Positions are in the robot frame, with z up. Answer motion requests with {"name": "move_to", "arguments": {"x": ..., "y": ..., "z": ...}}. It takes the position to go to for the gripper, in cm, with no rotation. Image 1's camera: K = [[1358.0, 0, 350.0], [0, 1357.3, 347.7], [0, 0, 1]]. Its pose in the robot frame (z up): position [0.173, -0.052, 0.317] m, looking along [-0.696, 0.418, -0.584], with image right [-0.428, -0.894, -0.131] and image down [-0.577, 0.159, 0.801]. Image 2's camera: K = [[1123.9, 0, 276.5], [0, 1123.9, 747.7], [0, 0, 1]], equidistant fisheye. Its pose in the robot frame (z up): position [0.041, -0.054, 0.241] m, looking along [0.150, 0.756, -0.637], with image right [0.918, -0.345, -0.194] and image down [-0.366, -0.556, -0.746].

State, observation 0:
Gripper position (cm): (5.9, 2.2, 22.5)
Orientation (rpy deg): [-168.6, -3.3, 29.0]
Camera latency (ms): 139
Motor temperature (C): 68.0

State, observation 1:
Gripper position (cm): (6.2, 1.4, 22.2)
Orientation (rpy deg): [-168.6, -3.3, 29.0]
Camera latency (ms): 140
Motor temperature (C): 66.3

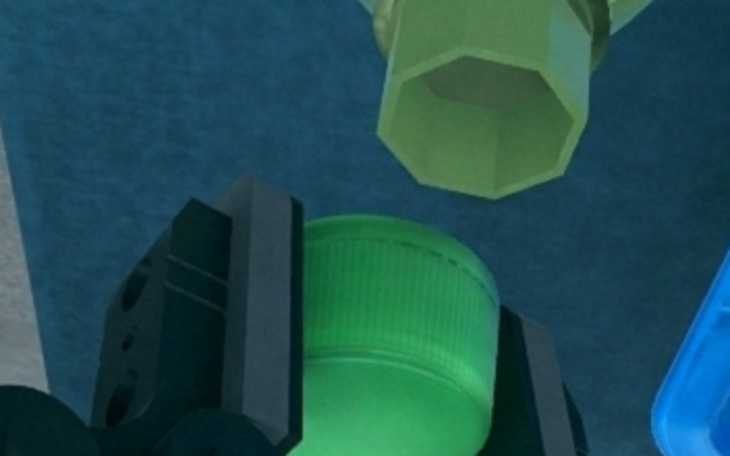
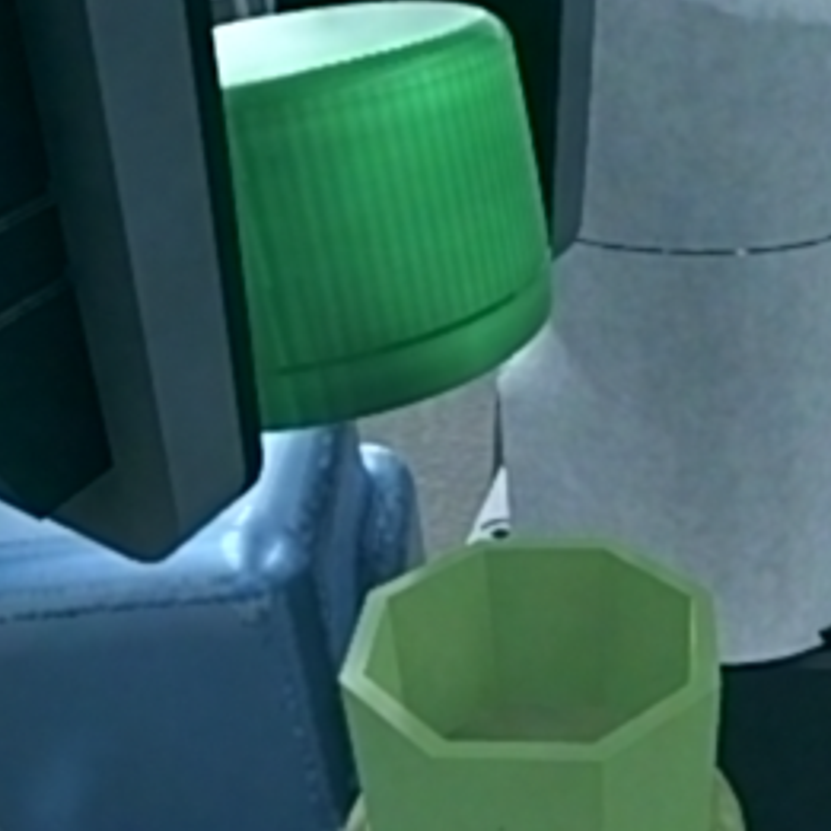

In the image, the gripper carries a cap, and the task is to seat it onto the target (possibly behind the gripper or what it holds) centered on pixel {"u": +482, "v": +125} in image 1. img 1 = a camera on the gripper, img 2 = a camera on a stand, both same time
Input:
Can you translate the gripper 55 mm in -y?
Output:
{"name": "move_to", "arguments": {"x": 6.2, "y": -4.1, "z": 22.2}}
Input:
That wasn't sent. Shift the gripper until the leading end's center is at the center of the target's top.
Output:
{"name": "move_to", "arguments": {"x": 6.8, "y": -0.1, "z": 20.3}}
